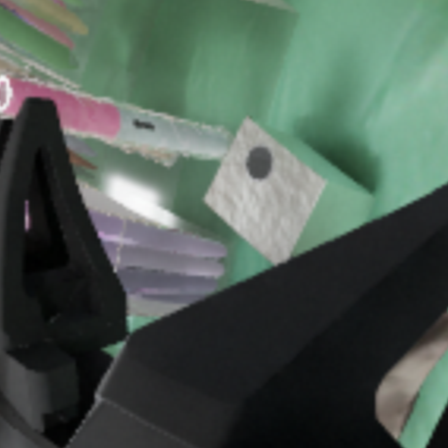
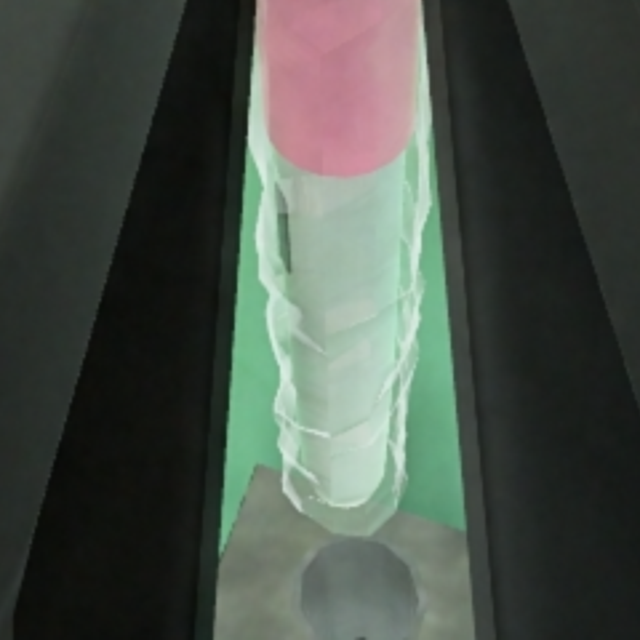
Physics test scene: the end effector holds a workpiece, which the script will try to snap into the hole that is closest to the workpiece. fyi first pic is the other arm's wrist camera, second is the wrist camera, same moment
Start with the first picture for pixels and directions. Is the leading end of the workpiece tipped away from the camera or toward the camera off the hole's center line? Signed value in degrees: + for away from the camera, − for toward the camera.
2.3
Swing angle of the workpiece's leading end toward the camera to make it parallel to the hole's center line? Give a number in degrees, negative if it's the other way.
2.3
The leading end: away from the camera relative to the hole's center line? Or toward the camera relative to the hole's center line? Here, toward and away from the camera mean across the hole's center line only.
Away
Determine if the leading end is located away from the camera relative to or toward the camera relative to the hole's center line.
Away
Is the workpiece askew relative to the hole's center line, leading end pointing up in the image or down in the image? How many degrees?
Up, 6.6 degrees
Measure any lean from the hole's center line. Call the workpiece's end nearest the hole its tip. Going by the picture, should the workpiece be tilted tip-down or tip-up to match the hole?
tip-down
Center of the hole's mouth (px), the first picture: (259, 162)
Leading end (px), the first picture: (223, 145)
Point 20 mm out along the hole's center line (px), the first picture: (237, 154)
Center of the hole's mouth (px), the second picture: (358, 595)
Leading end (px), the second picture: (344, 476)
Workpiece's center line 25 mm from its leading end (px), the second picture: (343, 395)
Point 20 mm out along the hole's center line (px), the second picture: (352, 531)
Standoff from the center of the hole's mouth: 31.9 mm
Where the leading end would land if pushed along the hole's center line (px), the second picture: (353, 583)
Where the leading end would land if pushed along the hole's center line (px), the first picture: (259, 159)
